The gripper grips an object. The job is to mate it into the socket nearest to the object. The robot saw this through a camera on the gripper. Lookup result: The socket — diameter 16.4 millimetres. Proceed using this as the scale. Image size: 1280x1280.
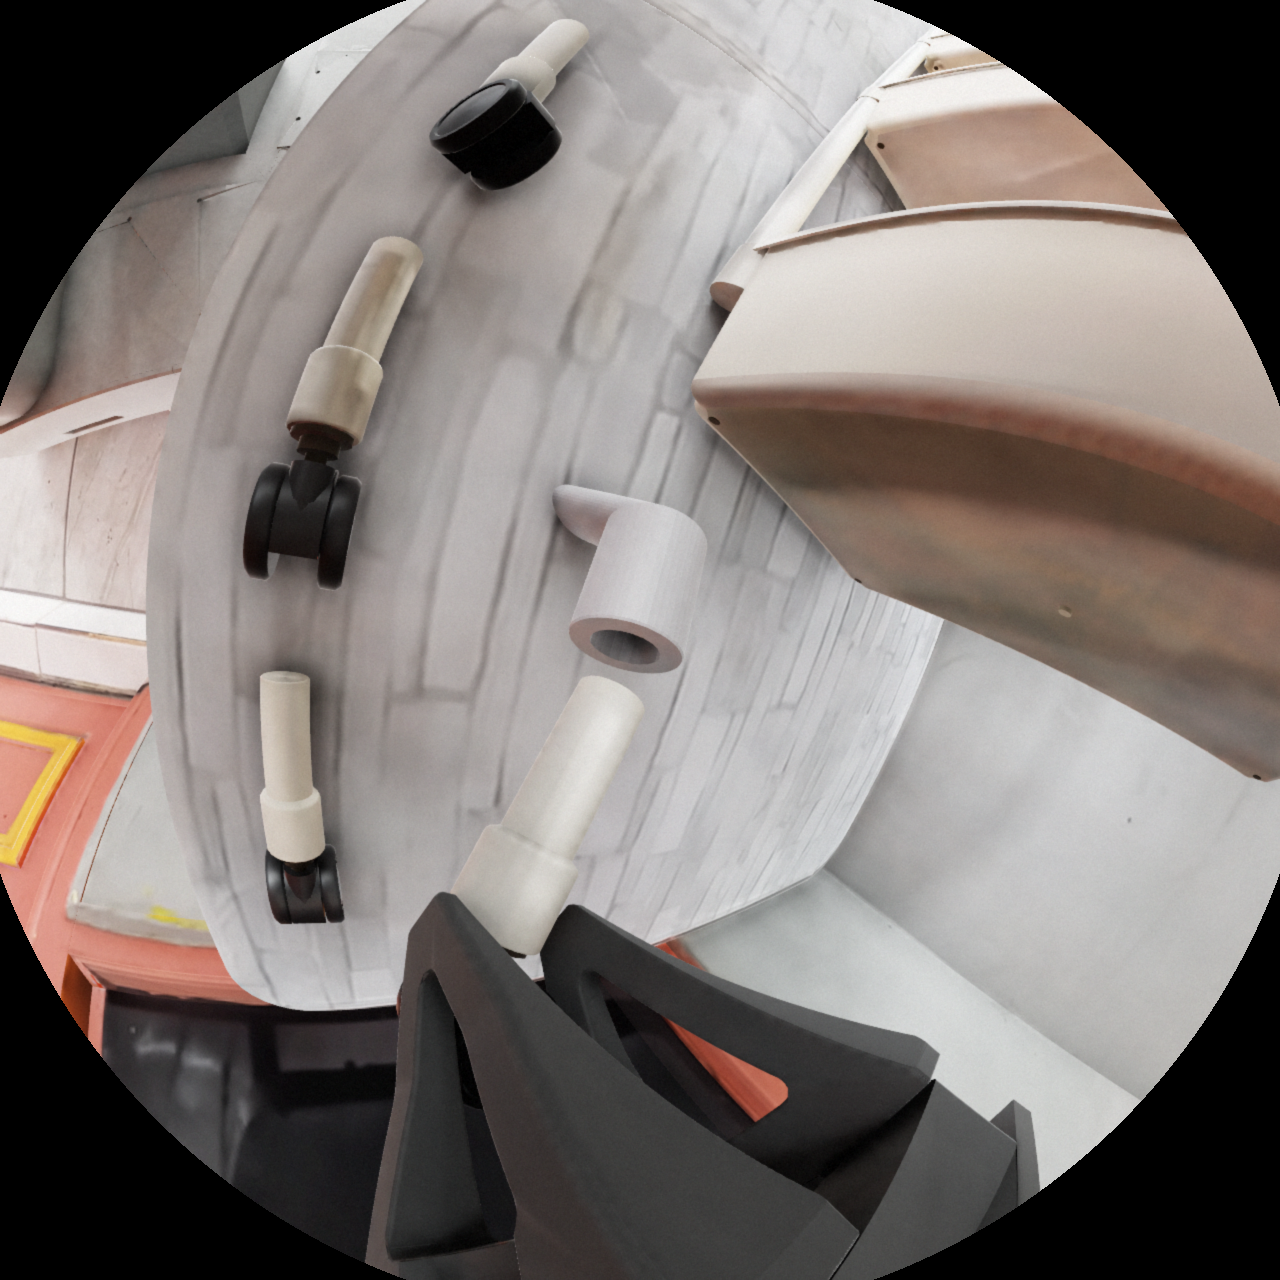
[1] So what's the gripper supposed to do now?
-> Tilt the object's back end 11 deg right and 5 deg to the far side, pivoting on its leading end. Then push it straight in.
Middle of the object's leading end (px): (612, 695)
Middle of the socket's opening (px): (624, 648)
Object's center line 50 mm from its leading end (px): (503, 906)
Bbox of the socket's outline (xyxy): [590, 629, 659, 664]
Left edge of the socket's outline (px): (589, 638)
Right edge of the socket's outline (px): (659, 658)
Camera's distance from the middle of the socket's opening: 10.7 cm
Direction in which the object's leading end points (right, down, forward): [0.40, -0.77, 0.50]
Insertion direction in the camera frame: [0.24, -0.87, 0.43]
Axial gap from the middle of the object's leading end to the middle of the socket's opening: 11.7 mm
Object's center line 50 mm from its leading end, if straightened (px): (550, 921)
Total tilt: 12 deg
